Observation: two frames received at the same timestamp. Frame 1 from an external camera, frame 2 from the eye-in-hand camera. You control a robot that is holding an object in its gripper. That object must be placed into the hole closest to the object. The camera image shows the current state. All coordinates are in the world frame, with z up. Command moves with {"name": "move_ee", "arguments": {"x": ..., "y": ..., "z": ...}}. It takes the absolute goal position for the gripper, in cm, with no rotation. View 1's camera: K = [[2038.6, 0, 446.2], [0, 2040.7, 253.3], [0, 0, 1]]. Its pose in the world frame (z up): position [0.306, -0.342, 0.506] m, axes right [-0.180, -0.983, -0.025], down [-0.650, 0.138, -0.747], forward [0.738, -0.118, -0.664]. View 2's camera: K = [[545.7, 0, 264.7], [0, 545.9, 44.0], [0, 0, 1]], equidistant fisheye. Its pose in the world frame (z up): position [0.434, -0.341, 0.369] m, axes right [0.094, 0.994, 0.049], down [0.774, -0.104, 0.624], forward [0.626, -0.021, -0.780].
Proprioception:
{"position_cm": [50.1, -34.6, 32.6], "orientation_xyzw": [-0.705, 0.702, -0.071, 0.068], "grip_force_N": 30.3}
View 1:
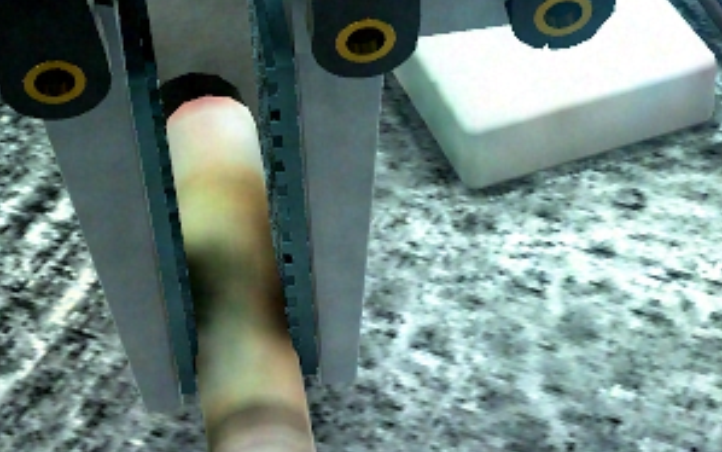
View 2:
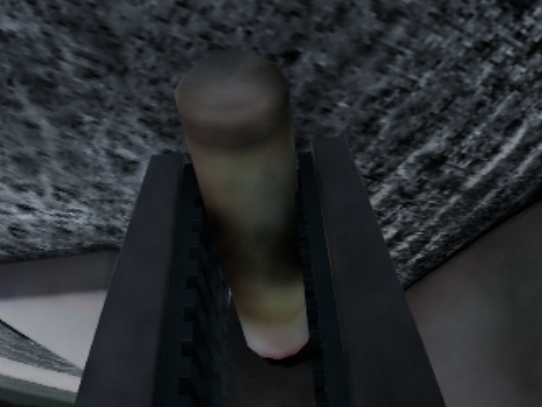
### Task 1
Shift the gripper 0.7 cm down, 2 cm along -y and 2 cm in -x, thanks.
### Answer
{"name": "move_ee", "arguments": {"x": 48.1, "y": -36.6, "z": 31.9}}
